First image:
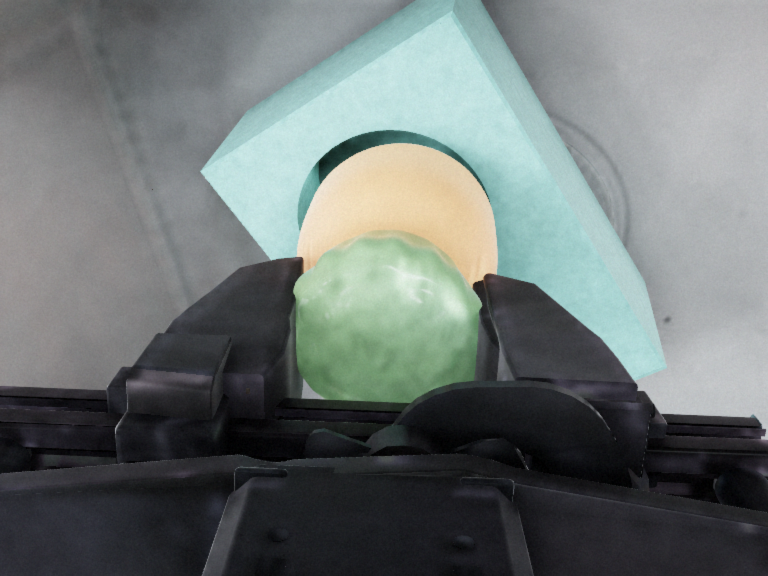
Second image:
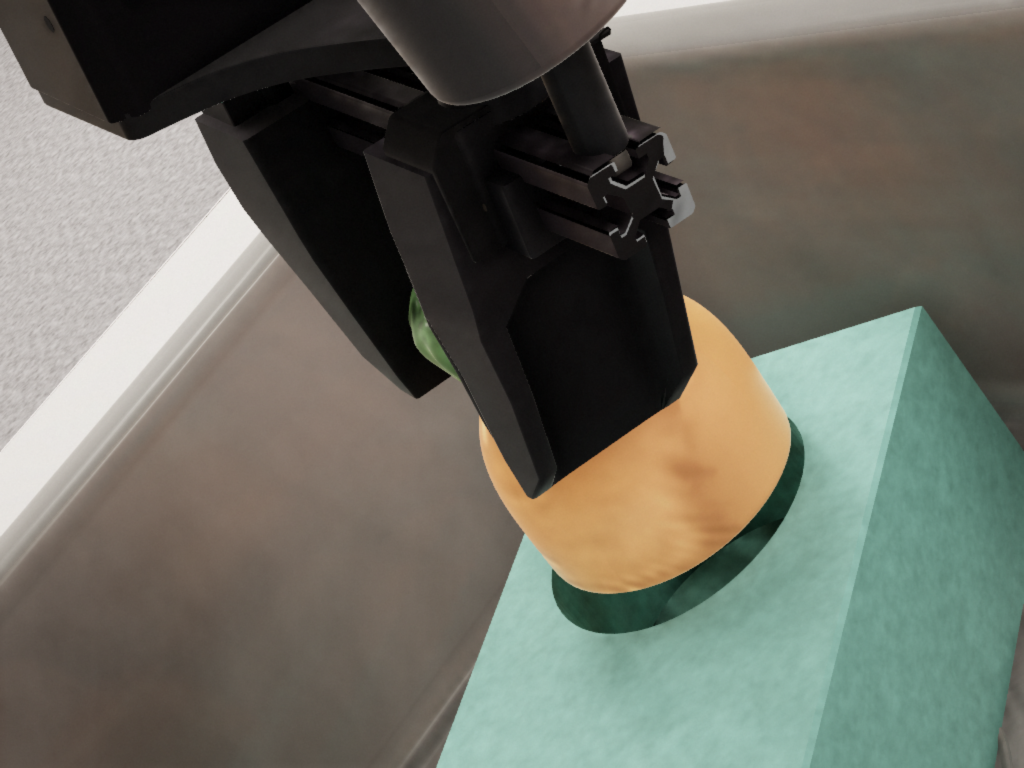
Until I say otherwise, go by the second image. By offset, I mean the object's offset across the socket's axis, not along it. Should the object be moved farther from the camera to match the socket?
Yes

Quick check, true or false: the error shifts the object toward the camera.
True

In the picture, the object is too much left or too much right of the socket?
Too much right

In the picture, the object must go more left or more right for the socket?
More left

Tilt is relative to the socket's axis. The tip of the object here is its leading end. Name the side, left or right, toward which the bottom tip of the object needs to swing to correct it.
right

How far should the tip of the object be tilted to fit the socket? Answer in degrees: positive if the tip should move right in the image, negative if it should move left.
+4°
